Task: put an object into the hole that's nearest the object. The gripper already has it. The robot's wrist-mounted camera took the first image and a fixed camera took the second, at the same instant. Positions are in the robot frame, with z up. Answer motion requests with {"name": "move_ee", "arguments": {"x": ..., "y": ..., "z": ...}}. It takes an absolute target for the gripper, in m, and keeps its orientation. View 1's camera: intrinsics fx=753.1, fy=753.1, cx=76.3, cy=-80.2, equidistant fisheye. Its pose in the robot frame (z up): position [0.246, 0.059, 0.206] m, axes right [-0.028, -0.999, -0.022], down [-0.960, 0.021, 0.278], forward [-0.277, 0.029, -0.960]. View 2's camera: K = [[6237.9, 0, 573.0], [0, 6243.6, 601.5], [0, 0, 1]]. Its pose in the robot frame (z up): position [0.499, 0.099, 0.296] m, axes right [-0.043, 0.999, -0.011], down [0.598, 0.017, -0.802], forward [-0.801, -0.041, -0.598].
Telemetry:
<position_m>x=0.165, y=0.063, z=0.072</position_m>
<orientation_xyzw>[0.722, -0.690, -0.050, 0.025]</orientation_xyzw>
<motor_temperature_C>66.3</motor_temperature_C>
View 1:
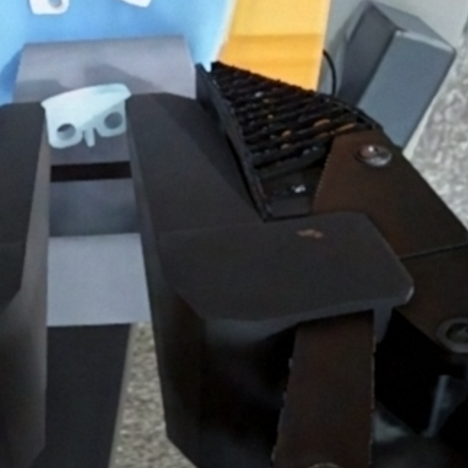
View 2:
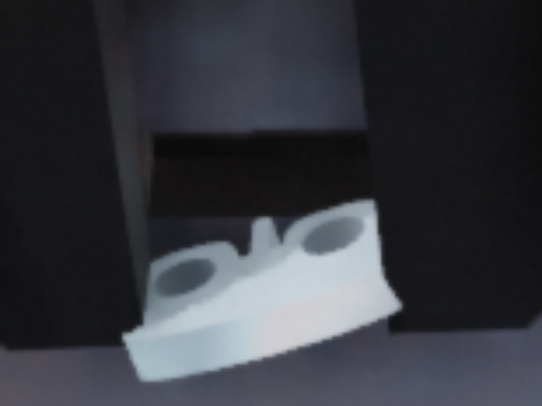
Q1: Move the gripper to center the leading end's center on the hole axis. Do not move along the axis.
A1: {"name": "move_ee", "arguments": {"x": 0.165, "y": 0.065, "z": 0.072}}
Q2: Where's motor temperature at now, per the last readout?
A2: 66.3 C
